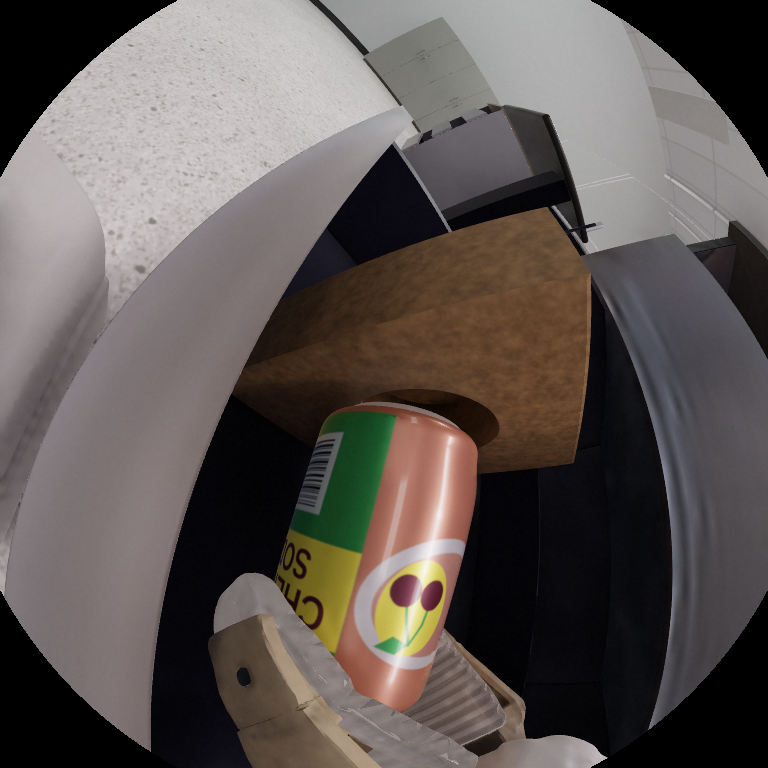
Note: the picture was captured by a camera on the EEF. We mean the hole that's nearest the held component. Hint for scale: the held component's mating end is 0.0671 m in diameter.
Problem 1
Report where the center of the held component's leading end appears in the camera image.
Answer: (404, 429)
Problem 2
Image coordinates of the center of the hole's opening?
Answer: (425, 429)
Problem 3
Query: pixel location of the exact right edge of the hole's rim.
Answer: (497, 435)
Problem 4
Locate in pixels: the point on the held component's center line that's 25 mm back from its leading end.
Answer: (390, 486)
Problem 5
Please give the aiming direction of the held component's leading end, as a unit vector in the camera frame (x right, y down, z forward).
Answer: [0.23, -0.85, 0.47]
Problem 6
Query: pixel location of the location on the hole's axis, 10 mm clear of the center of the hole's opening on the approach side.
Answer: (423, 448)
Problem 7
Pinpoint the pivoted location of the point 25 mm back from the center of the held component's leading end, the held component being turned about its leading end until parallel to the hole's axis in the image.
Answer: (397, 486)
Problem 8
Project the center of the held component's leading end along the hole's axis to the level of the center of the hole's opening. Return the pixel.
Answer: (405, 415)
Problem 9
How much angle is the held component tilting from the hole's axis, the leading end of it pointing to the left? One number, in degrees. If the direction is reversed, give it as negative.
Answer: -6
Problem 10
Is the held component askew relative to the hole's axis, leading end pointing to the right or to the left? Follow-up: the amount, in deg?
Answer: 6 degrees right
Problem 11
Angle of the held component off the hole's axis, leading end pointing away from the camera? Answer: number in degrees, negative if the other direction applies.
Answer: -4
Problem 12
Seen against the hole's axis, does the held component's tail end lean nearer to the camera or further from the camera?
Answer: further
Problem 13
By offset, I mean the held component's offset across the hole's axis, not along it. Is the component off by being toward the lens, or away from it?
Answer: Toward the lens, 12.7 mm.
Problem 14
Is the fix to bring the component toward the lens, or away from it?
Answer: Away from the lens, 12.7 mm.
